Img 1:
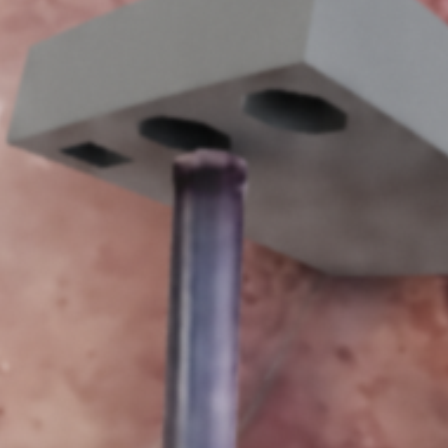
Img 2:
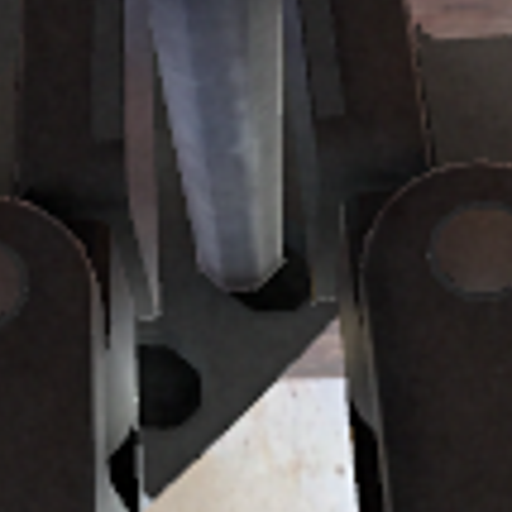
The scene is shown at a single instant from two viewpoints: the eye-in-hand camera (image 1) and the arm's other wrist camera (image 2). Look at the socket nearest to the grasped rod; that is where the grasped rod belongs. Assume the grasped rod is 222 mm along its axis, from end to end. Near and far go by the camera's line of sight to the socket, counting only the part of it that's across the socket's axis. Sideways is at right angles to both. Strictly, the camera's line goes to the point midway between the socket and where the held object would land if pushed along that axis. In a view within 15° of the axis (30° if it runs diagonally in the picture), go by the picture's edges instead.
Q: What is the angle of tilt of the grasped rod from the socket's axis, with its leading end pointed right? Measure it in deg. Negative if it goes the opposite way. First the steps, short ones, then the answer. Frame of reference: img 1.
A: Leading end at (210, 157)
30 mm back along its center line: (203, 332)
If it were straight, that would be at (177, 329)
The difference has a component of 25.9 px right
At about 6.16 px/mm, that's 25.9 / 6.16 = 4.2 mm
Its tail end leans asin(4.2 / 30) = 8° that way, so its leading end points left
Final answer: -8
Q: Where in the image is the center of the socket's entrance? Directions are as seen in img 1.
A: (183, 135)
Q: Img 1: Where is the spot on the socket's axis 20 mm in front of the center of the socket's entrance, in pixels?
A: (161, 247)
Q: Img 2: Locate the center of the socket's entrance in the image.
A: (271, 264)
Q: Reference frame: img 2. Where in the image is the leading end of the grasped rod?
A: (239, 254)
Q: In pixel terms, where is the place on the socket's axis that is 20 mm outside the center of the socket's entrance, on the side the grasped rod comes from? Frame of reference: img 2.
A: (291, 229)
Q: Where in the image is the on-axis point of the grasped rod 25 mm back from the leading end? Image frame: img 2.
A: (234, 207)
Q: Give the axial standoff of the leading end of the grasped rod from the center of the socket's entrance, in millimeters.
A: 2.9
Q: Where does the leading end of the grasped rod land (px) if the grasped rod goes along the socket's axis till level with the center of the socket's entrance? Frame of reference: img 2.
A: (237, 259)
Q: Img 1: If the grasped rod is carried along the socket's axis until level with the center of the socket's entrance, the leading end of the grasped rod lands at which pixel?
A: (213, 141)
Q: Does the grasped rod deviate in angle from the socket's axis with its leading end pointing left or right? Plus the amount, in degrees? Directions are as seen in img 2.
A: 7° right
